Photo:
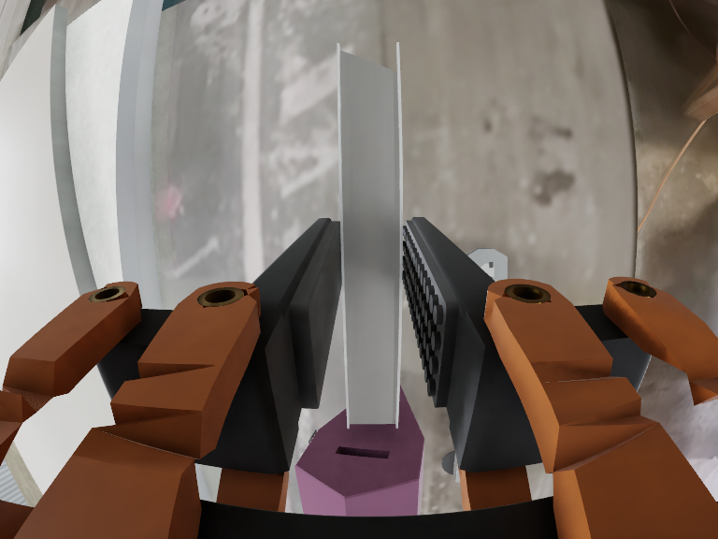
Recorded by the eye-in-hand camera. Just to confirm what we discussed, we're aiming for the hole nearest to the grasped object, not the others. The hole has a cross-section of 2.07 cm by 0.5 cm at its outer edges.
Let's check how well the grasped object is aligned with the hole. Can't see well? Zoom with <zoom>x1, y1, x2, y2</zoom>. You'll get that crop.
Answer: <zoom>200, 200, 510, 510</zoom>
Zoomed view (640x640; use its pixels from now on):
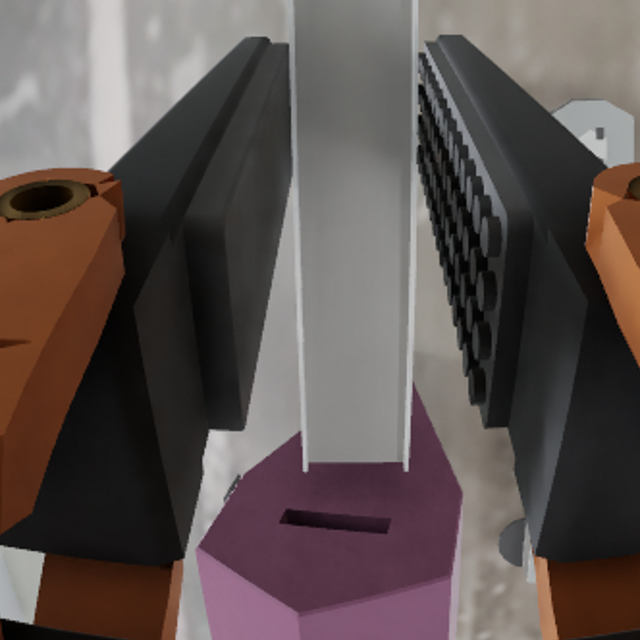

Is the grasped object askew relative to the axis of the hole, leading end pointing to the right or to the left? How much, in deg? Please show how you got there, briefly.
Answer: Leading end at (355, 466)
50 mm back along its center line: (355, 215)
If it were straight, that would be at (344, 207)
The difference has a component of 9.3 px to the right
At about 6.13 px/mm, that's 9.3 / 6.13 = 1.5 mm
Its back end leans asin(1.5 / 50) = 2° that way, so its leading end points to the left
Final answer: 2° left

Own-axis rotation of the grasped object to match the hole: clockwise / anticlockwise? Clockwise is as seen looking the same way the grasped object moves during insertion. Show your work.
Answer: Across its leading end, its midline runs from (304, 465) to (407, 465)
Matched to the hole, that would run from (305, 459) to (407, 471)
So it's rolled about 12° anticlockwise
Final answer: clockwise

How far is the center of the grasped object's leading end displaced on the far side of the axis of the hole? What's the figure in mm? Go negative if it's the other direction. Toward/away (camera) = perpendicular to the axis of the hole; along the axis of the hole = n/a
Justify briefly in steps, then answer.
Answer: Leading end at (355, 466), hole at (334, 521)
Gap along the axis ≈ 10.1 mm
Pushed straight in, it lands at (357, 508)
Its miss has a component of 11.9 px further from the camera
Scale that way ≈ 2.99 px/mm
Offset = 11.9 / 2.99 = 4.0 mm
Final answer: 4.0

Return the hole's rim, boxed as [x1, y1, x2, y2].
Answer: [278, 508, 391, 534]

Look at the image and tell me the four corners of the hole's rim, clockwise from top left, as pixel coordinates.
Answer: (285, 508), (391, 518), (387, 534), (278, 523)

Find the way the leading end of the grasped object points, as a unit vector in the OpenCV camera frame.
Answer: [0.02, 0.97, 0.23]

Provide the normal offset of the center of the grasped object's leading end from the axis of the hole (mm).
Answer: 5.9
